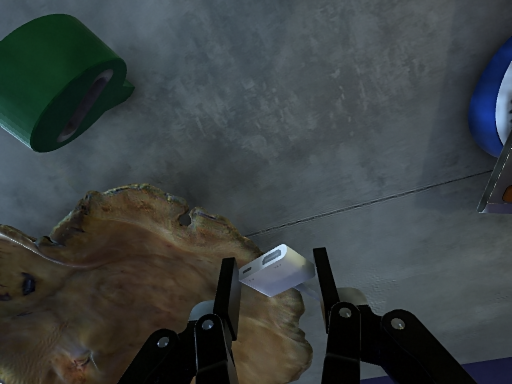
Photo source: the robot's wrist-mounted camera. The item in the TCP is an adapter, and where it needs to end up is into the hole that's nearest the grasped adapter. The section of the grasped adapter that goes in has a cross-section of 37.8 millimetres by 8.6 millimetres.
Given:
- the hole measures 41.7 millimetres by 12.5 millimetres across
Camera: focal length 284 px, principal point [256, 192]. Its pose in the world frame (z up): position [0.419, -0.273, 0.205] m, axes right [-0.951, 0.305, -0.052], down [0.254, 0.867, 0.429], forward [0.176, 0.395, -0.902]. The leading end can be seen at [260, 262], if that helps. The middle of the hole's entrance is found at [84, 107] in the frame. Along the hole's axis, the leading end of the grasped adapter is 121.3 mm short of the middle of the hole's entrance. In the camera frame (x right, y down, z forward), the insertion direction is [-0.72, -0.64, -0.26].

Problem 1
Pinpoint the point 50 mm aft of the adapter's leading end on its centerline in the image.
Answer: [315, 295]
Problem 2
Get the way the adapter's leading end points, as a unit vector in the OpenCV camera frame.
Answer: [-0.70, -0.53, -0.48]
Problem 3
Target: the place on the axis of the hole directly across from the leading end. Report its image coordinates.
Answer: [251, 243]
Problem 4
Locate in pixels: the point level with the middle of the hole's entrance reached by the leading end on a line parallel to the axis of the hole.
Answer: [57, 101]
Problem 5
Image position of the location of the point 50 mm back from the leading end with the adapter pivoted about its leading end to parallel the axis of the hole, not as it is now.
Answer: [321, 311]
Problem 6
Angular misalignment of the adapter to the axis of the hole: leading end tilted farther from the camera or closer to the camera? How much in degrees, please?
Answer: closer, 13°
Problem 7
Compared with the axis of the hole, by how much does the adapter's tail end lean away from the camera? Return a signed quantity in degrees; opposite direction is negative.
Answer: 13
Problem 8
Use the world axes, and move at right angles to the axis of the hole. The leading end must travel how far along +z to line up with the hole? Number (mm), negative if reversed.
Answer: -26.8
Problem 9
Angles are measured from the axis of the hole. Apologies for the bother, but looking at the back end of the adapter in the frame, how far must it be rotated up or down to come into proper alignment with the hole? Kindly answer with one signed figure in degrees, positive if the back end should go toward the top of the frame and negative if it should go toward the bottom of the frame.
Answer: -6°
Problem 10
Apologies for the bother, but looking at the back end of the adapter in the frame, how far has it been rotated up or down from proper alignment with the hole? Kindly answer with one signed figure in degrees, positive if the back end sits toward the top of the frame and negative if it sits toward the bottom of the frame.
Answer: +6°
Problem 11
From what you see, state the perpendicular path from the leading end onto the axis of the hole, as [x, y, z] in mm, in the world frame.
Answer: [8.1, 4.4, -26.8]
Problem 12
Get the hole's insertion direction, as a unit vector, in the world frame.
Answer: [0.48, -0.88, 0.00]
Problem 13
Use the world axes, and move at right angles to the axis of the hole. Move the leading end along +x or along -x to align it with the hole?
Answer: +x
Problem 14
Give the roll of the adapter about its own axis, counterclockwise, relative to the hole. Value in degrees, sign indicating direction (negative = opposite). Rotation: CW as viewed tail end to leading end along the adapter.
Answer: 10
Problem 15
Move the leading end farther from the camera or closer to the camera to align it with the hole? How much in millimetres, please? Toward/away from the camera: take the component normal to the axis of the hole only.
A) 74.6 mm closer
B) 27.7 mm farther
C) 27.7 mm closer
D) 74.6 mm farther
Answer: B
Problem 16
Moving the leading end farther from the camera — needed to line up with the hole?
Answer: yes
